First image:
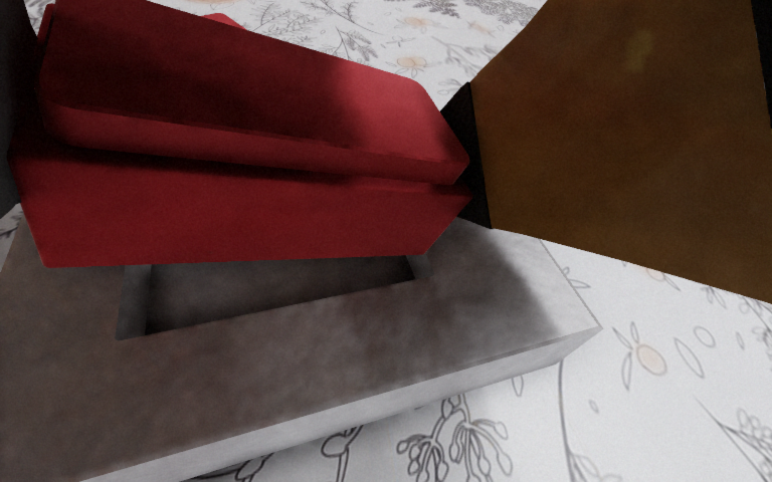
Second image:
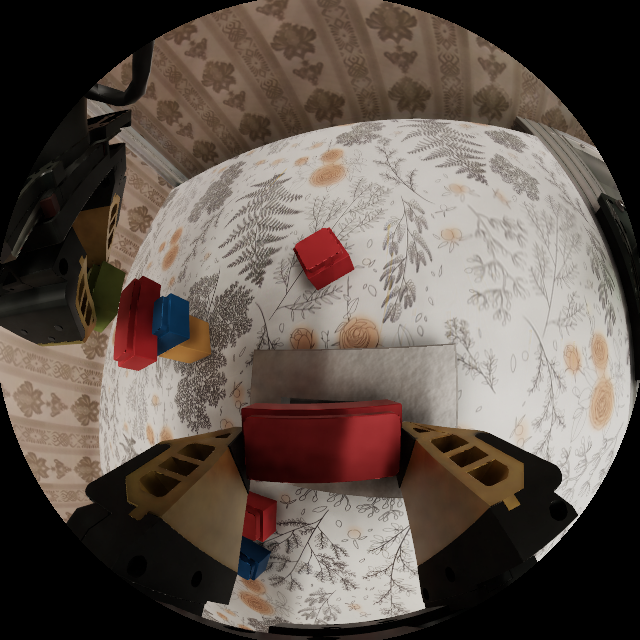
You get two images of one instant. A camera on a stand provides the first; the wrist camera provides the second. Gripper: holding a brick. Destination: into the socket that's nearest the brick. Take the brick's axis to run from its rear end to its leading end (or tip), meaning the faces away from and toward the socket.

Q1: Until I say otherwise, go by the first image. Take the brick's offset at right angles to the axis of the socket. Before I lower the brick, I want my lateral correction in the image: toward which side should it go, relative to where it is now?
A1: The right.
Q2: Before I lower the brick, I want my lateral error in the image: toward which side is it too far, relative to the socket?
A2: The left.
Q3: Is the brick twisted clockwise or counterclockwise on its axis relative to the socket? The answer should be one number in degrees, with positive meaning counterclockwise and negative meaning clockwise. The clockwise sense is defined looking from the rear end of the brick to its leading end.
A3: 3.5
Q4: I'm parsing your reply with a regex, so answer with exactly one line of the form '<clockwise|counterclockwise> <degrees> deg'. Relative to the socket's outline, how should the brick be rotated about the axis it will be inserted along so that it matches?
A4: clockwise 3.5 deg
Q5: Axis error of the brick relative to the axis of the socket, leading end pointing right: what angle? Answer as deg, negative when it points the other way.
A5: -18.9
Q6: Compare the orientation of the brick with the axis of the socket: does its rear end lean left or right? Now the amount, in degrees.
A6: right, 18.9 degrees
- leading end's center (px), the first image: (270, 194)
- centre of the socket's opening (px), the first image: (283, 243)
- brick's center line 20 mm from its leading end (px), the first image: (296, 109)
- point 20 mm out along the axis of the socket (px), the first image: (272, 179)
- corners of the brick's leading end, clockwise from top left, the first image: (68, 115), (379, 158), (425, 255), (41, 269)
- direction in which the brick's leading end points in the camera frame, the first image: [-0.43, 0.60, 0.67]
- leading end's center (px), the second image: (322, 435)
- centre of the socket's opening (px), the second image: (333, 430)
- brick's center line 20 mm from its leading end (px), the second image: (322, 448)
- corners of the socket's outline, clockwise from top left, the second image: (280, 396), (396, 401), (393, 462), (278, 450)
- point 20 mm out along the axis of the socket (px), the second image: (321, 437)
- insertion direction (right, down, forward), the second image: [0.33, 0.29, 0.90]
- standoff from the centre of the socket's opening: 16 mm
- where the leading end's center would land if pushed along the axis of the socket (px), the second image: (331, 430)
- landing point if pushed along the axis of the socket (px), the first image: (279, 244)
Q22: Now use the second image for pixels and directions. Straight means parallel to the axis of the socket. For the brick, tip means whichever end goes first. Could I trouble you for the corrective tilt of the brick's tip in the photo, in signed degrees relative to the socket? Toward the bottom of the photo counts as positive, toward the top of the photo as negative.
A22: +3.7°
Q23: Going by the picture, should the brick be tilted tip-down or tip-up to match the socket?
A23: tip-down
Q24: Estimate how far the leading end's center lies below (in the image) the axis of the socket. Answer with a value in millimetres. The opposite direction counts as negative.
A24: 0
